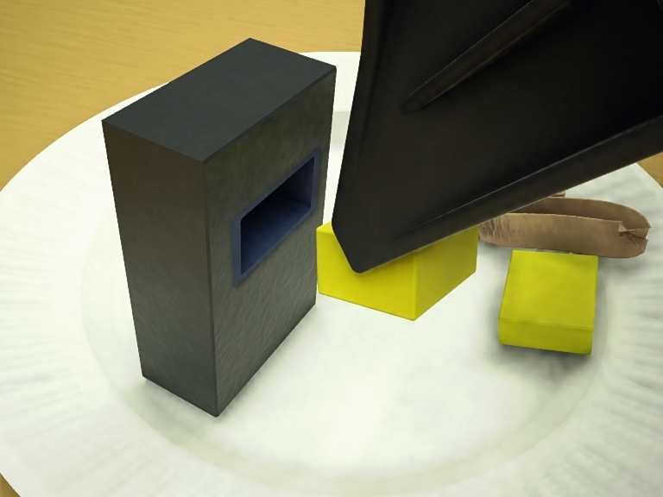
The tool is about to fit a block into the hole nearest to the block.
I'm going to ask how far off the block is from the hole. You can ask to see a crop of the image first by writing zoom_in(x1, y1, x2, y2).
zoom_in(180, 50, 550, 420)
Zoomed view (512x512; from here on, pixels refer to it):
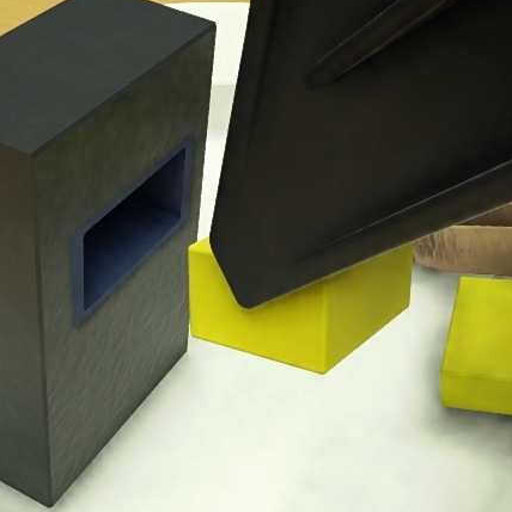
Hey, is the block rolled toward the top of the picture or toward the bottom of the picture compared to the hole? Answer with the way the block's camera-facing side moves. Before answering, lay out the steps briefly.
Across its leading end, its midline runs from x=240, y=219 to x=240, y=306
Matched to the hole, that would run from x=234, y=223 to x=246, y=301
So it's rolled about 13° toward the top of the picture
So: Up
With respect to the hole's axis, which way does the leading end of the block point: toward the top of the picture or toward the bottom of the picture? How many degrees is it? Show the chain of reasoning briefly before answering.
Leading end at x=240, y=263
20 mm back along its center line: x=345, y=287
If it were straight, that would be at x=347, y=308
The difference has a component of 18.1 px toward the top of the picture
At about 6.17 px/mm, that's 18.1 / 6.17 = 2.9 mm
Its back end leans asin(2.9 / 20) = 8° that way, so its leading end points toward the bottom of the picture
So: 8 degrees down
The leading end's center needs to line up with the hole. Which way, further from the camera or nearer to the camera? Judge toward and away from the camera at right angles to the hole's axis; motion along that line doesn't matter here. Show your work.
Leading end at x=240, y=263, hole at x=136, y=226
Gap along the axis ≈ 19.4 mm
Pushed straight in, it lands at x=145, y=223
Its miss has a component of 6.5 px further from the camera
Scale that way ≈ 2.35 px/mm
Offset = 6.5 / 2.35 = 2.8 mm
So: Nearer
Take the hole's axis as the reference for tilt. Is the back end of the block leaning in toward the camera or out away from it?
toward
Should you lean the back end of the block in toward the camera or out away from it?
away
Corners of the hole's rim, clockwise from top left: x=83, y=234, x=185, y=146, x=180, y=220, x=83, y=312
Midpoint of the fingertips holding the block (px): x=277, y=246
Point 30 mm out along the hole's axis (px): x=289, y=291
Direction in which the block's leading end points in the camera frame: [-0.82, -0.20, 0.54]
